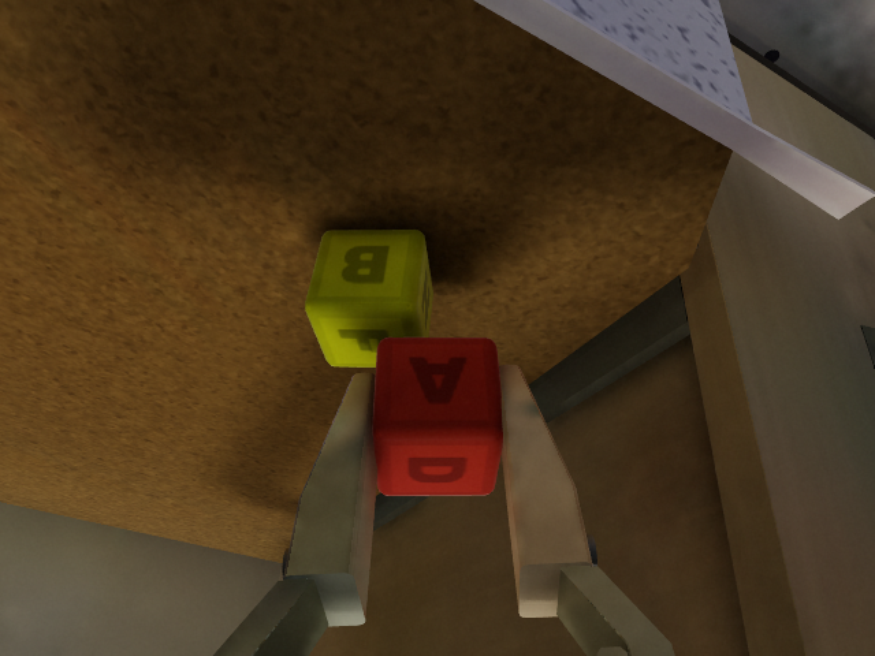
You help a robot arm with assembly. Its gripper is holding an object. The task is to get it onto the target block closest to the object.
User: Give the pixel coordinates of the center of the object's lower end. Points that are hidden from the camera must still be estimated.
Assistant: [435, 369]
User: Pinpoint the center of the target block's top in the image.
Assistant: [366, 342]
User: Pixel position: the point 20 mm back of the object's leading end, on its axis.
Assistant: [436, 425]
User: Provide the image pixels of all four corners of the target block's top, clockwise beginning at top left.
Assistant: [304, 310], [410, 311], [423, 370], [328, 368]
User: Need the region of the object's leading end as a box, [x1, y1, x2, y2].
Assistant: [379, 333, 494, 400]
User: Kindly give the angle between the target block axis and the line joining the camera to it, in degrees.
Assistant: 56.4
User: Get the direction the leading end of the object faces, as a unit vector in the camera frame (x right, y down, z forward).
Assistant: [-0.02, -0.75, 0.66]
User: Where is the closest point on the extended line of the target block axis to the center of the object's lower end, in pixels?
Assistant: [362, 365]
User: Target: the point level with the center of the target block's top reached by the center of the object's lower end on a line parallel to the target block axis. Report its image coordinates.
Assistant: [438, 345]
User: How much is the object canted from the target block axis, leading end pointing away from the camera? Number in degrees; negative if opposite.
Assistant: 6.4
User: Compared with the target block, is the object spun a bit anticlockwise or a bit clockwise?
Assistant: clockwise
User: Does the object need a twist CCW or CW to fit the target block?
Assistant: It needs a 6.8° twist CCW.
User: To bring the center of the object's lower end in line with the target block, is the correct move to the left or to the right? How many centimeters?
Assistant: 2.22 cm left
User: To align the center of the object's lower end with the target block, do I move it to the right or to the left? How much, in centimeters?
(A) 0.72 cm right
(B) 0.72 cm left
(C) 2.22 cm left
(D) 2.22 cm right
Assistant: C
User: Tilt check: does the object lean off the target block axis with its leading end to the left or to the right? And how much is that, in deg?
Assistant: 4.9 degrees left
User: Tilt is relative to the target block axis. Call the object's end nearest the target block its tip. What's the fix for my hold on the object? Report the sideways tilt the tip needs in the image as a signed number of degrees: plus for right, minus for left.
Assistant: 4.9°
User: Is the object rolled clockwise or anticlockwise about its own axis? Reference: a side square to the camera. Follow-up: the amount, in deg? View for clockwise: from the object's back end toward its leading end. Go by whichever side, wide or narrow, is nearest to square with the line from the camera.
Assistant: 2.3 degrees clockwise
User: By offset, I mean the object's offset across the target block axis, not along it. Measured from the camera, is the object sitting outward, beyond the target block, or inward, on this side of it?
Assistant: Inward
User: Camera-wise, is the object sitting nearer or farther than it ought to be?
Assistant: nearer
